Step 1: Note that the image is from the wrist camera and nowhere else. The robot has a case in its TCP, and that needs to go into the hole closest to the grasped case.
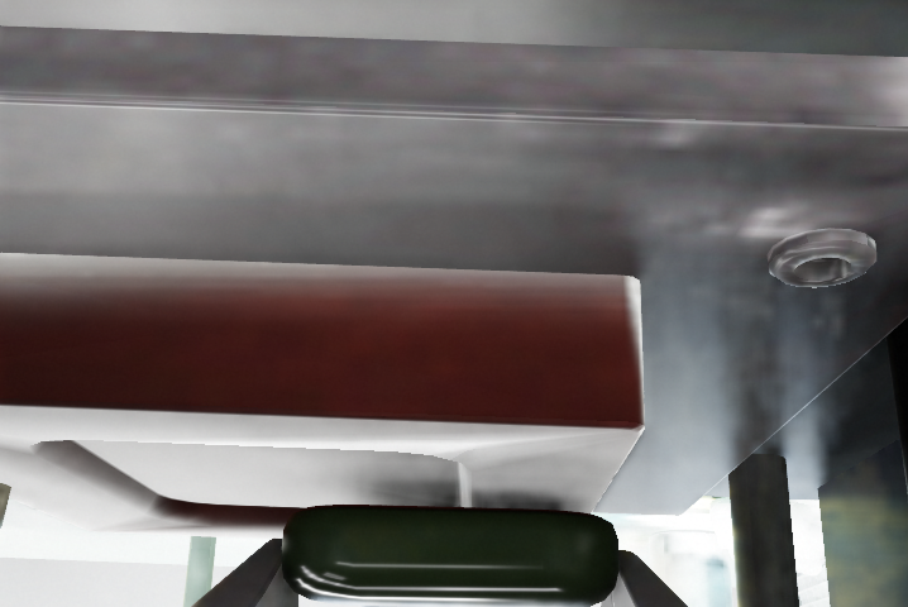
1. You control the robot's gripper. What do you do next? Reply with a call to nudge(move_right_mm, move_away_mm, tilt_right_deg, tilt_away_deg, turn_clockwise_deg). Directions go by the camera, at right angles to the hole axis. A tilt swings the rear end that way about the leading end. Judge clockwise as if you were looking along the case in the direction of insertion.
nudge(-22.2, -1.6, -1, -4, 0)
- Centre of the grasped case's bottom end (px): (455, 524)
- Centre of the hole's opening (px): (284, 496)
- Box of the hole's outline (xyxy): [0, 437, 472, 535]
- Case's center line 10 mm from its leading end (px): (452, 605)
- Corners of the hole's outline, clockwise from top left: (0, 437), (469, 454), (472, 535), (162, 523)
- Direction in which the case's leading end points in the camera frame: [0.03, -0.95, 0.32]
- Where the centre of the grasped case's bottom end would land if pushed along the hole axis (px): (455, 509)
